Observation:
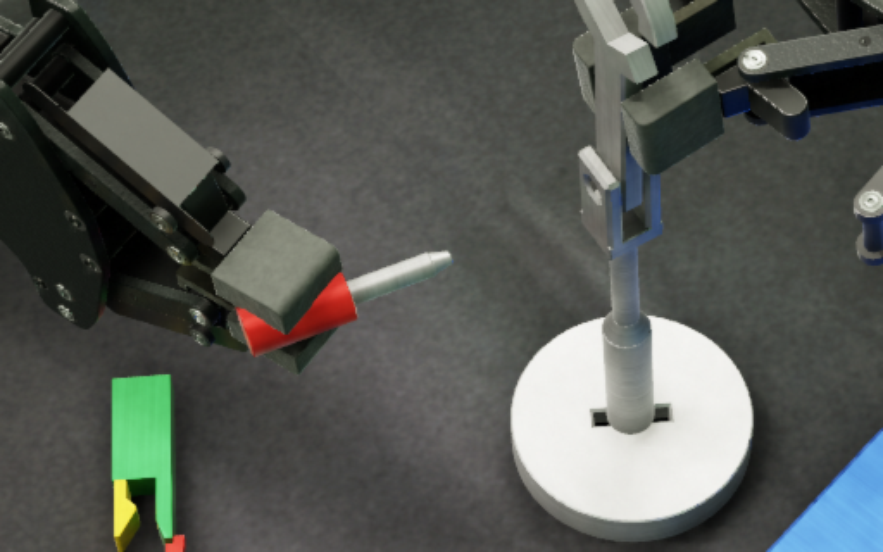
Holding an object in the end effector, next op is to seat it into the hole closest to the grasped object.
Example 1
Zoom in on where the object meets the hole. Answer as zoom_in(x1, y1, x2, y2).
zoom_in(230, 0, 700, 470)
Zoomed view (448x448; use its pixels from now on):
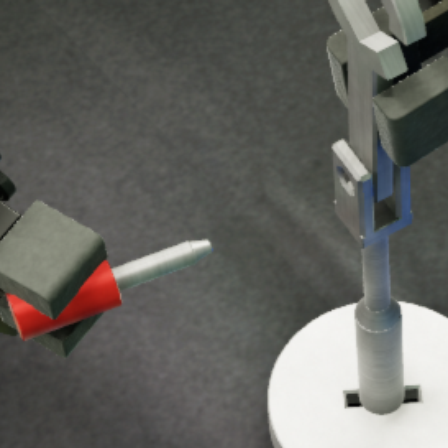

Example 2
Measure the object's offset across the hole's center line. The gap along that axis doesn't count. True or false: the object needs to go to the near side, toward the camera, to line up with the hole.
False

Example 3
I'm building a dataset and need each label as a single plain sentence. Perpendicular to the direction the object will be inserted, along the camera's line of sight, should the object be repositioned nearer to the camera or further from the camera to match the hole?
It should be repositioned further from the camera.
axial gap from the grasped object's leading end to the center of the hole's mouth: 34.5 mm
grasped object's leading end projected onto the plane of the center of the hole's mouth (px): x=352, y=172

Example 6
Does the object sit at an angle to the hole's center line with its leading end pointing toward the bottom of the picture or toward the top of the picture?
down

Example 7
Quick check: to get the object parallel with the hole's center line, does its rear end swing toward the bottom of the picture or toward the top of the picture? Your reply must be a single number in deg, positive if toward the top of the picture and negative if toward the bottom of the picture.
-7
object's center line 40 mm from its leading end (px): x=31, y=311
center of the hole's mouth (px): x=346, y=180

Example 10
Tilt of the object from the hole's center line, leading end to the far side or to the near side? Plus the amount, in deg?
near side, 5°
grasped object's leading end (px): x=210, y=245
